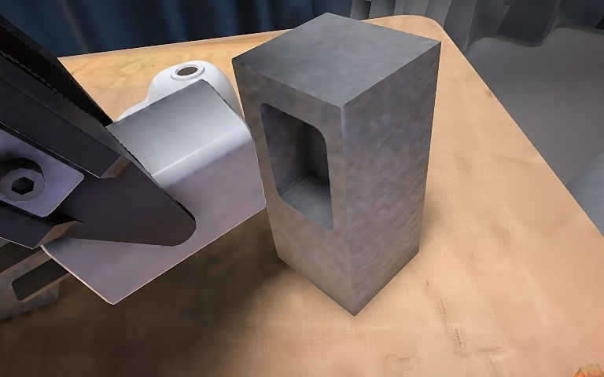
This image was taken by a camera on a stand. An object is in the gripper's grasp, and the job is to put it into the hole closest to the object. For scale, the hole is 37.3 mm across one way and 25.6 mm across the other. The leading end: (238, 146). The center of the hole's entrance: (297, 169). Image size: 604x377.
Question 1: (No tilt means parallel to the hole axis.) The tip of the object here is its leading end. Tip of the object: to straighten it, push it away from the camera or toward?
Away
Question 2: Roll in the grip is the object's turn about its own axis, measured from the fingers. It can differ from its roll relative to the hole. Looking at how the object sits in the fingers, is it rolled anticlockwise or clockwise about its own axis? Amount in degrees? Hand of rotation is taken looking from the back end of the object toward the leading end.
clockwise, 13°
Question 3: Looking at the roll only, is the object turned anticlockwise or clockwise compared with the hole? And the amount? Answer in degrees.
clockwise, 14°
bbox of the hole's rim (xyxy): [257, 99, 334, 235]
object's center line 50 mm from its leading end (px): (53, 253)
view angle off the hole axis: 62°
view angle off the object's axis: 76°
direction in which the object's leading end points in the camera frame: [0.80, -0.52, 0.31]
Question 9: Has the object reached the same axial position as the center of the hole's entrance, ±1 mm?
no
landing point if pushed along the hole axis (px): (273, 124)
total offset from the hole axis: 14 mm
